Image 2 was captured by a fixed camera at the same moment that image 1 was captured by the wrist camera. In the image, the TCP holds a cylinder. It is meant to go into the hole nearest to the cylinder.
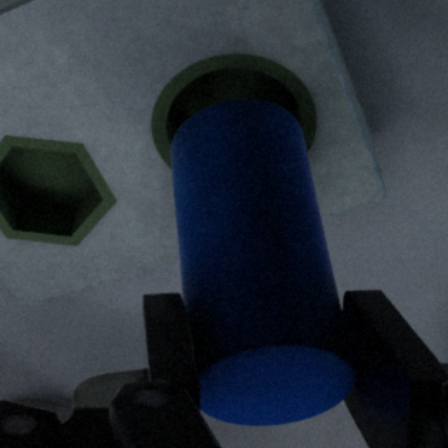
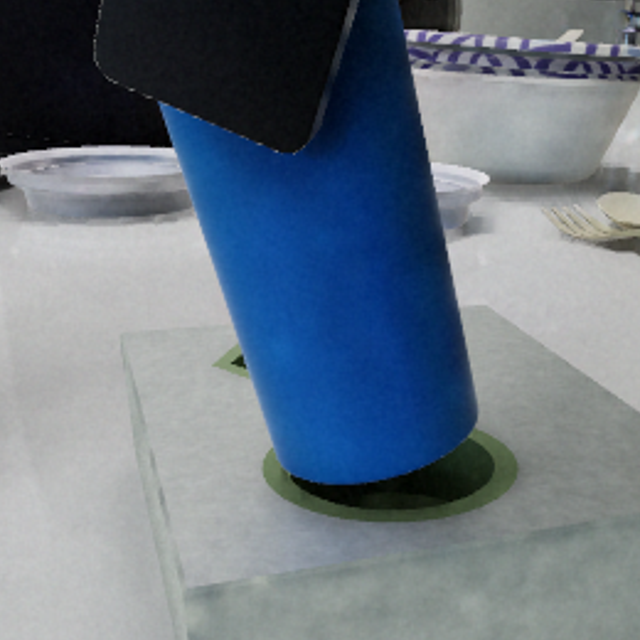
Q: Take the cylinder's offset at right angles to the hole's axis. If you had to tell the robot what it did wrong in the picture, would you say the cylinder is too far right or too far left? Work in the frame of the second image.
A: I'd say it's too far left.
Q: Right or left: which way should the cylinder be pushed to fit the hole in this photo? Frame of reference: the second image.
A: It should be pushed to the right.
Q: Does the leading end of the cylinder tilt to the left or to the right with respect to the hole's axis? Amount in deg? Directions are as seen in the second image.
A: right, 12°
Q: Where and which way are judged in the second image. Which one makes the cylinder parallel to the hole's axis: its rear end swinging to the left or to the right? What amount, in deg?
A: right, 12°
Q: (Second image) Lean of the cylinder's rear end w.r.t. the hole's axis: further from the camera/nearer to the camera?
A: nearer
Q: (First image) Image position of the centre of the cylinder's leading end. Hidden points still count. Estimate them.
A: (236, 146)
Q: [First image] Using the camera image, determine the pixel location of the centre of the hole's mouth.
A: (233, 126)
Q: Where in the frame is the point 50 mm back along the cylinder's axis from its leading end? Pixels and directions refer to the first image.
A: (266, 339)
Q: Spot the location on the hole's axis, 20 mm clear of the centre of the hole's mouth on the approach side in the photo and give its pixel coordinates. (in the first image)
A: (234, 178)
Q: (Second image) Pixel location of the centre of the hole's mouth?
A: (391, 462)
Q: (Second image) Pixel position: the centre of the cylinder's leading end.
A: (378, 430)
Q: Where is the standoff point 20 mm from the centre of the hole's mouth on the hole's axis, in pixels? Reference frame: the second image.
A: (390, 329)
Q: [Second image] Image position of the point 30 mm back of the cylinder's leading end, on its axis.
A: (324, 223)
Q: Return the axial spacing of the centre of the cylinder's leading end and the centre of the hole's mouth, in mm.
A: 5.3 mm
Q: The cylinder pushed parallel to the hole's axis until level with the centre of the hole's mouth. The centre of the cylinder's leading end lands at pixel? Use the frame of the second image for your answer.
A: (378, 463)
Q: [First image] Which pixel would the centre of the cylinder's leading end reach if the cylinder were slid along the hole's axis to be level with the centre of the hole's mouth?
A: (235, 133)
